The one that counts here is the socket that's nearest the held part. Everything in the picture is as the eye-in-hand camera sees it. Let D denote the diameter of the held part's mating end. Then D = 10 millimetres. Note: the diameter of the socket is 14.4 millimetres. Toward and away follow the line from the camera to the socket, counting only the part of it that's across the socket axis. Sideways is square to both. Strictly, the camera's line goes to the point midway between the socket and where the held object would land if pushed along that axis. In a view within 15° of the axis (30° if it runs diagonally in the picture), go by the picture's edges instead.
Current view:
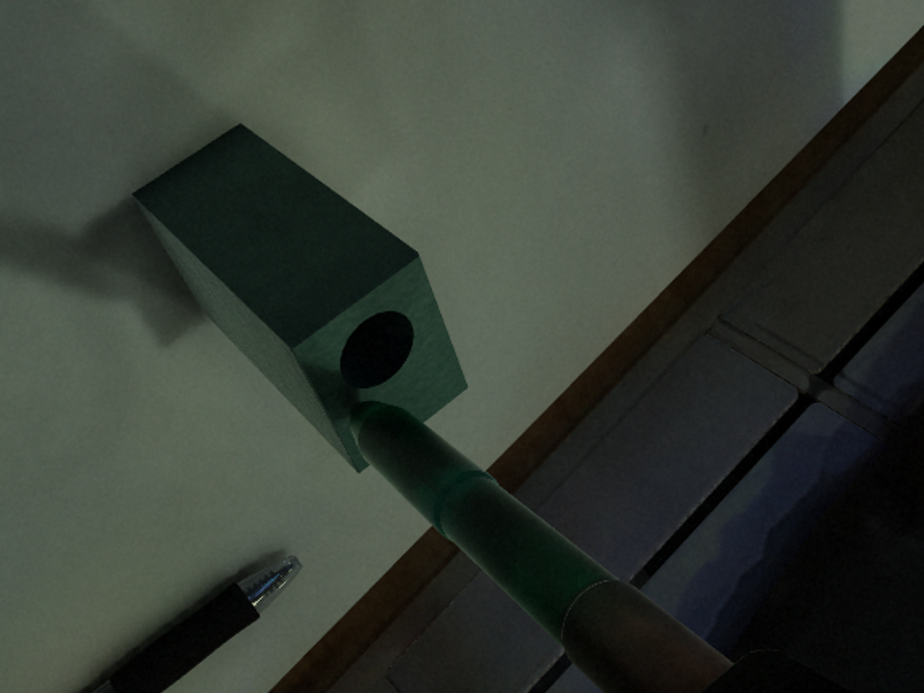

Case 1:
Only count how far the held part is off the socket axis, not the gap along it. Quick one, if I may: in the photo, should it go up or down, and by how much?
Up, 9.5 mm

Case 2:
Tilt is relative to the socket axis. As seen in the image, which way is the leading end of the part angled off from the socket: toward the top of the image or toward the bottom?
bottom

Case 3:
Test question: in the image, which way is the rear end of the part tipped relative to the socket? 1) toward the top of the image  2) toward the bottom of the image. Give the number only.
1

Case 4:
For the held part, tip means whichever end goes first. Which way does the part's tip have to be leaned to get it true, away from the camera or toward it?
Toward

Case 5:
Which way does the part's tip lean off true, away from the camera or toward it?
Away
